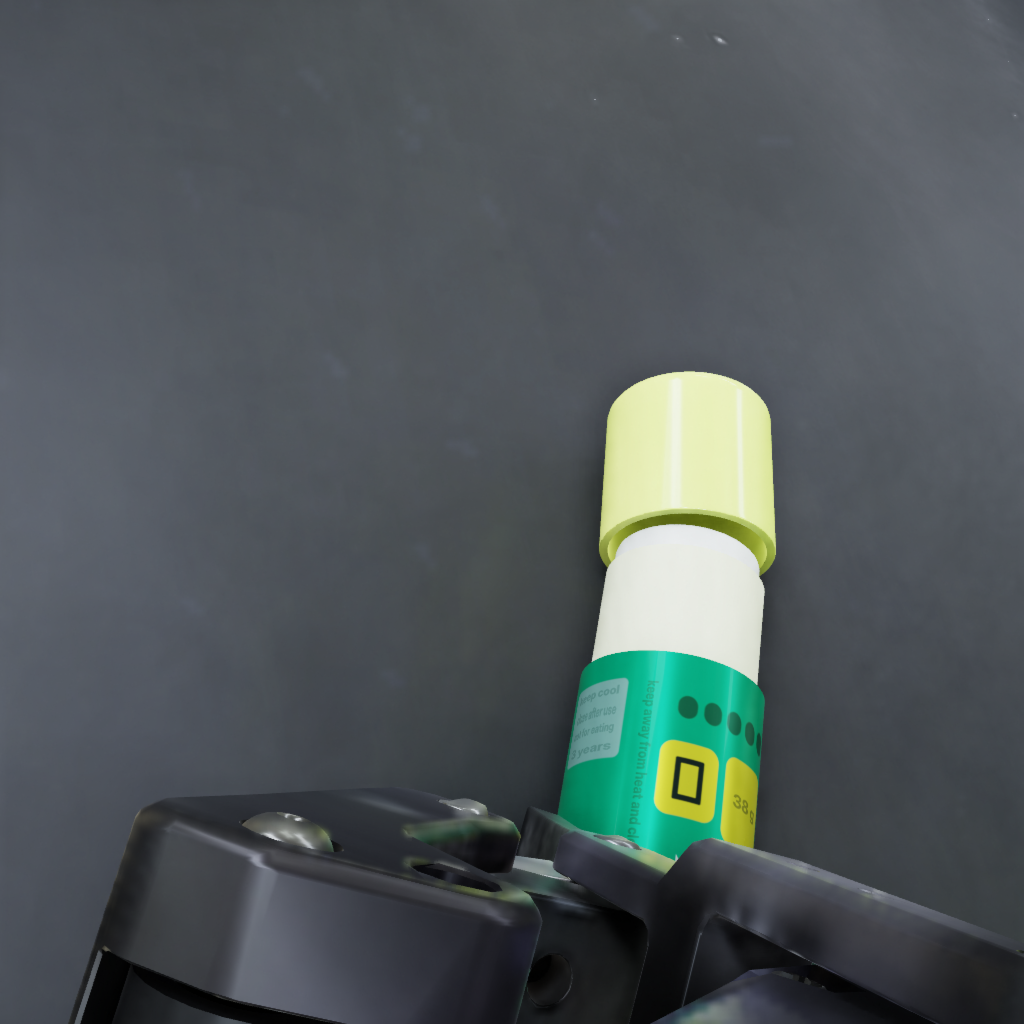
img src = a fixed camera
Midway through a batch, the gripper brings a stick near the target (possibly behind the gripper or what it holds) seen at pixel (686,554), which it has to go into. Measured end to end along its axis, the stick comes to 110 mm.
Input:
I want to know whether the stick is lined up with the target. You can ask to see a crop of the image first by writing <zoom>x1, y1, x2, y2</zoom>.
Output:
<zoom>420, 370, 970, 920</zoom>
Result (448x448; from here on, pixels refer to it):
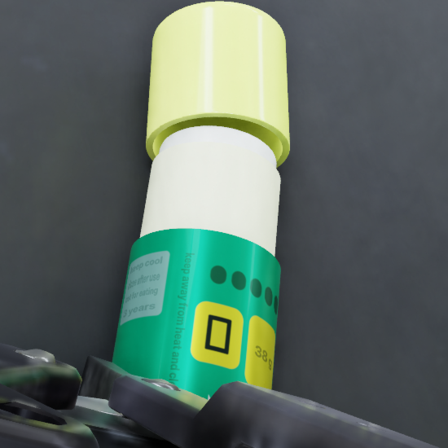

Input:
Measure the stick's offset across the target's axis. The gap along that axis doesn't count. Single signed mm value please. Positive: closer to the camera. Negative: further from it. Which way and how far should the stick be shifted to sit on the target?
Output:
-0.9

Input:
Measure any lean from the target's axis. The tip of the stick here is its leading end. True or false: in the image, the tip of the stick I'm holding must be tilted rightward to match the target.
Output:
False

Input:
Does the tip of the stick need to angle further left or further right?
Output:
Further left

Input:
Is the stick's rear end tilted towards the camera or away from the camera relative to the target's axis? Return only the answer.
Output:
towards

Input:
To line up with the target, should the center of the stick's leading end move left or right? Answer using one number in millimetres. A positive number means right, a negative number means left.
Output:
-0.1

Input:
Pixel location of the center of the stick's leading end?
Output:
(217, 155)

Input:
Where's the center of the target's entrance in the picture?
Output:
(217, 149)

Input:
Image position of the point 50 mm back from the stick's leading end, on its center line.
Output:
(189, 385)

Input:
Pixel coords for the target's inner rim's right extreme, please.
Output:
(282, 151)

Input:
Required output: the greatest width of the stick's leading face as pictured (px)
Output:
117 px

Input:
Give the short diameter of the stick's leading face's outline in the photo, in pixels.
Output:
59 px

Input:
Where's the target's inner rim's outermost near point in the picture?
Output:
(217, 116)

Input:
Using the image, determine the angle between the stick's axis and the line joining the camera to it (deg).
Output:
59°

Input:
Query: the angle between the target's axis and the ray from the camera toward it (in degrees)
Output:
61°

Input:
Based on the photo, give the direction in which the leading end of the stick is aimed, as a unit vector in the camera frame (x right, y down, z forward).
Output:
[0.18, -0.83, 0.53]

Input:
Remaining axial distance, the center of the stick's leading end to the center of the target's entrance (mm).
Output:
2.0 mm

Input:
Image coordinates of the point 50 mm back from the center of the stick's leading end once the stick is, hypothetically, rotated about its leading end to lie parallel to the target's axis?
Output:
(214, 391)

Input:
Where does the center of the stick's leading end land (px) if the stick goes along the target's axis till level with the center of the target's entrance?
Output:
(217, 147)

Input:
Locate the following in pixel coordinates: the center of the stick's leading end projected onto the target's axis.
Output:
(216, 158)

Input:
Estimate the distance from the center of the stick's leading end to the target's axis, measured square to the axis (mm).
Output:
1.0 mm
